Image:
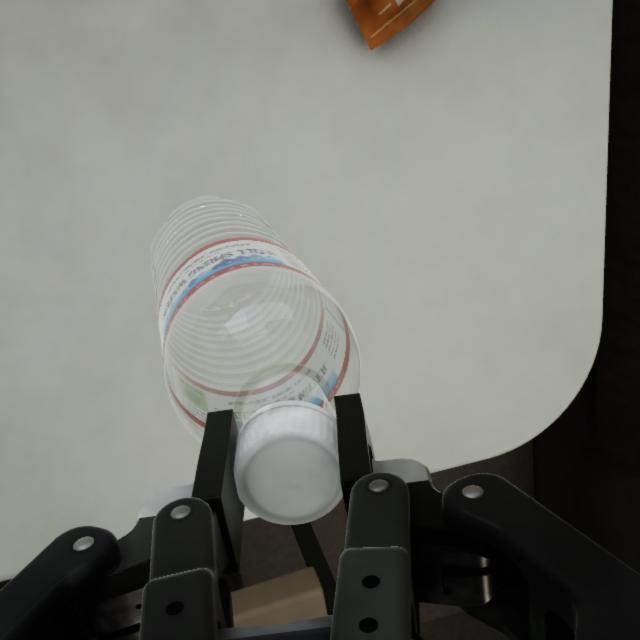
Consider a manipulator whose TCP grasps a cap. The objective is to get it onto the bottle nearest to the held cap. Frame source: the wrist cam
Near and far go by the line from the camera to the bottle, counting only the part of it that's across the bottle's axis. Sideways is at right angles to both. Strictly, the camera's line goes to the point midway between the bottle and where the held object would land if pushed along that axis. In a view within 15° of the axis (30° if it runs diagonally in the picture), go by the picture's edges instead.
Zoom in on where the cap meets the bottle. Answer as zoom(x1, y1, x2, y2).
zoom(130, 310, 350, 530)
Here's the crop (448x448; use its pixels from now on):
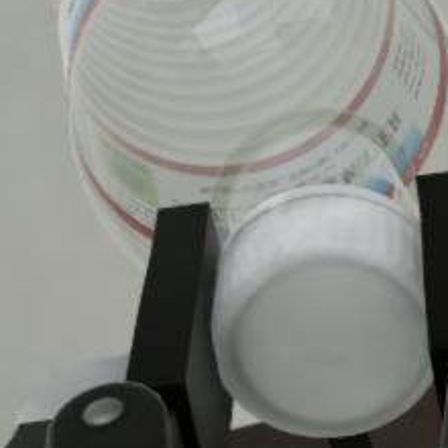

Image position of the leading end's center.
[328, 280]

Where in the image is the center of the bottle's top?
[316, 210]

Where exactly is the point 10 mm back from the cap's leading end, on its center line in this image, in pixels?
[327, 325]

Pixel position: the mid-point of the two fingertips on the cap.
[327, 261]

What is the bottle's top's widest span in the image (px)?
214 px

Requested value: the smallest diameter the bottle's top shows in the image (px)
186 px

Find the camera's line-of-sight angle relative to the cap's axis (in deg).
32°

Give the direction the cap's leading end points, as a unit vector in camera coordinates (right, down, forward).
[-0.02, -0.38, 0.92]

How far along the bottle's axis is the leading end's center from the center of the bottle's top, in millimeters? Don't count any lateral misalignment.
18 mm

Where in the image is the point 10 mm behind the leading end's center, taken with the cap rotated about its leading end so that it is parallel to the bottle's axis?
[346, 321]

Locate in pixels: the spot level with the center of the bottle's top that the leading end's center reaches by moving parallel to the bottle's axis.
[300, 215]

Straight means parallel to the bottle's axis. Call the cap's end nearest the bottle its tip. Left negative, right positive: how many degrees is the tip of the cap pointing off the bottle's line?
13°

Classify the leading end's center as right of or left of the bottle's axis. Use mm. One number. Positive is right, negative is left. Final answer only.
-2

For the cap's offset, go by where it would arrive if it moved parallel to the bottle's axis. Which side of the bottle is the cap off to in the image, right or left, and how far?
Left, 2 mm
